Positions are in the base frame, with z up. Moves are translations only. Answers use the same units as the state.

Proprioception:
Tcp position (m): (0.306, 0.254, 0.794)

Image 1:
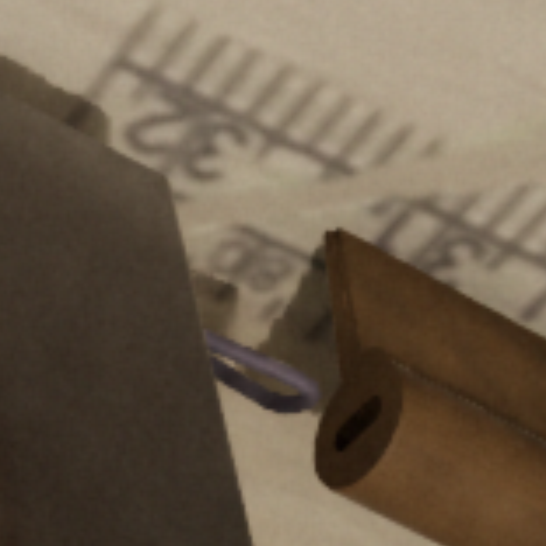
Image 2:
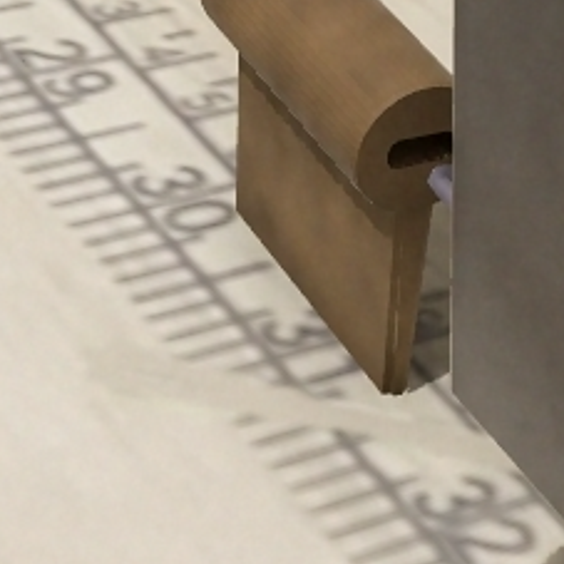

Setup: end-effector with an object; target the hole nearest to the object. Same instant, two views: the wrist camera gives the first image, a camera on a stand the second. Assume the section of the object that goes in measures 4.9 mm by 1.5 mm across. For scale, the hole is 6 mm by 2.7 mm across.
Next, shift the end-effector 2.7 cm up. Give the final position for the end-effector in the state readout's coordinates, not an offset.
(0.306, 0.254, 0.821)
